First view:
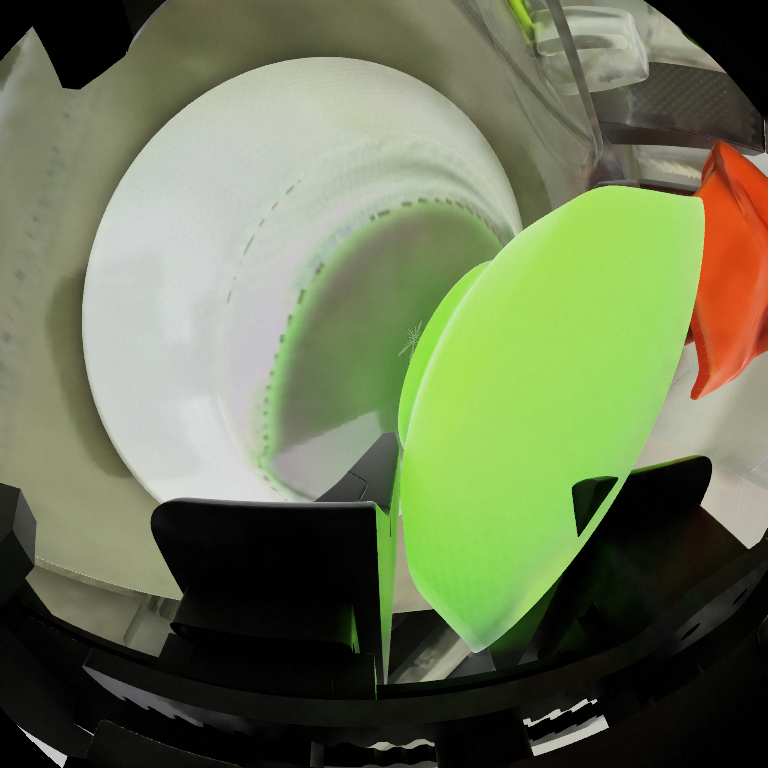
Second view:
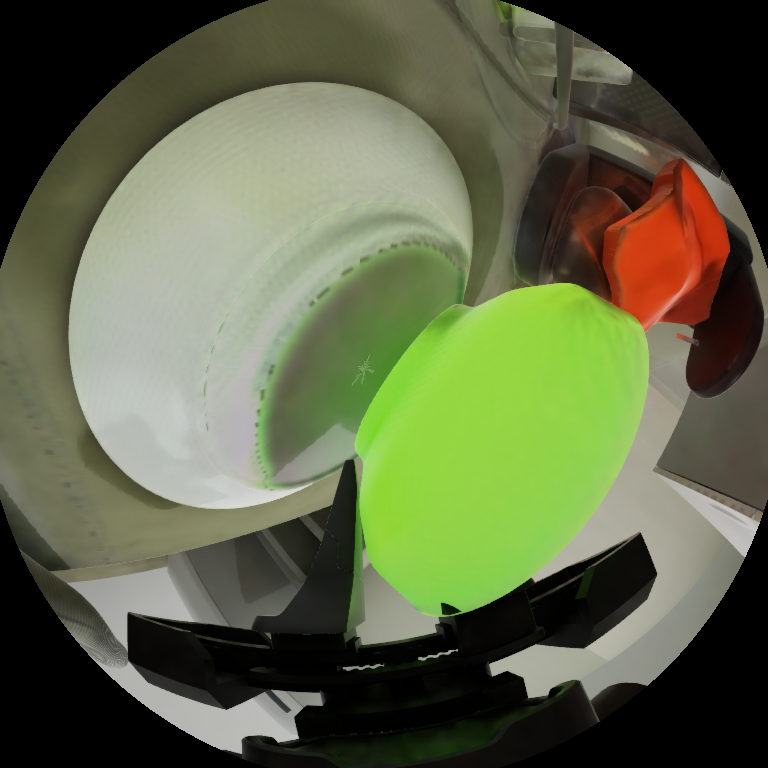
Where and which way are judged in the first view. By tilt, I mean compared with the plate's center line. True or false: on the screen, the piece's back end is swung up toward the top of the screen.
False

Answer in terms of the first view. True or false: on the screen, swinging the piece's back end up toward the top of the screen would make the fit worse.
False

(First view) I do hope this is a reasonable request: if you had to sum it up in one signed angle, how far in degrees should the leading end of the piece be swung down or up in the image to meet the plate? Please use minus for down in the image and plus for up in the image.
-5°

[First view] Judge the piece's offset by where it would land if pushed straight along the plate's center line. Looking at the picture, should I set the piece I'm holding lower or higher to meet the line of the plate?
higher

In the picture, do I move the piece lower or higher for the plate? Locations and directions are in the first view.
Move it higher in the picture.

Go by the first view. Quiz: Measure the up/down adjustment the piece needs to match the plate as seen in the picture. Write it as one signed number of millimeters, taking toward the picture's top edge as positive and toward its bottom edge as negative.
+2.1 mm

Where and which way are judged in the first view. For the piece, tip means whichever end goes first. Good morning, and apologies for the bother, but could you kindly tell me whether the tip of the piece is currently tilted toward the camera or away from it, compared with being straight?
Toward

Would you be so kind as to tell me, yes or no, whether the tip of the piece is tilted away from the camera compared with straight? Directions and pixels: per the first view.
No

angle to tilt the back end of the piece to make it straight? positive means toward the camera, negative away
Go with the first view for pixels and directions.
+10°

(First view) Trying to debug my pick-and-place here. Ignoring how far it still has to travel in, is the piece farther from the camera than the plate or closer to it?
Farther
